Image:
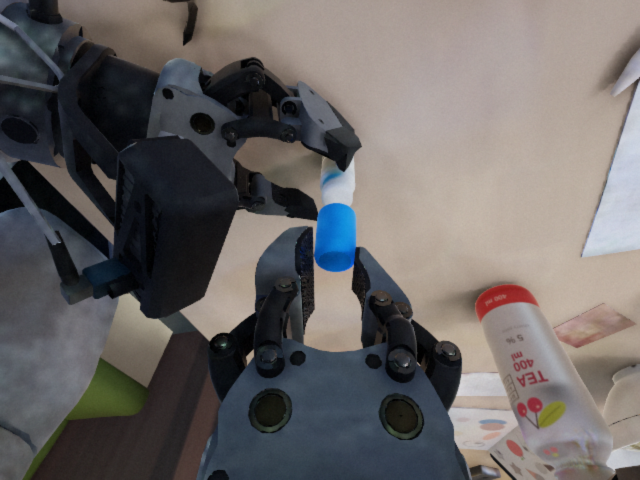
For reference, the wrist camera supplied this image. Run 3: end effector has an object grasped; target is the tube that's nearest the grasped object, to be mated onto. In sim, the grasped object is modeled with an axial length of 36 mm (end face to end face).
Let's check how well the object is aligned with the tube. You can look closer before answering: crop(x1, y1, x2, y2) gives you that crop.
crop(290, 140, 430, 280)
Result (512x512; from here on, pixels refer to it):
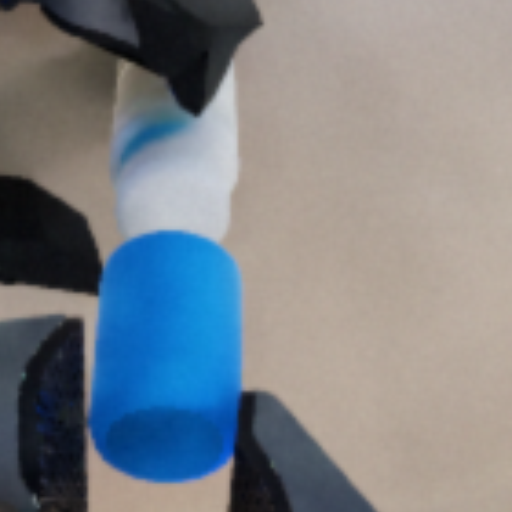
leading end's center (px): [171, 282]
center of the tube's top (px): [172, 218]
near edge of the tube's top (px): [173, 167]
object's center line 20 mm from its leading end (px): [167, 367]
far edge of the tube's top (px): [170, 265]
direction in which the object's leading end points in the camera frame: [0.06, -0.74, 0.67]
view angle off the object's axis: 43.7 deg
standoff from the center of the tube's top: 20.9 mm
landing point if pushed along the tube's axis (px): [172, 215]
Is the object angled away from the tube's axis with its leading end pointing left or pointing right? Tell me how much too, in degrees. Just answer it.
0.6 deg right
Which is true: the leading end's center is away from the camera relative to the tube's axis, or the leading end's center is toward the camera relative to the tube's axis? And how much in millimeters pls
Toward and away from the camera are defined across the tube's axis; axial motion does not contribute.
0.6 mm toward
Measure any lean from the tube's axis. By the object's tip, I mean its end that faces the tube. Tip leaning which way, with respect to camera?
Toward the camera.
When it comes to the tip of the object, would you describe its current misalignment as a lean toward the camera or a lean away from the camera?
Toward
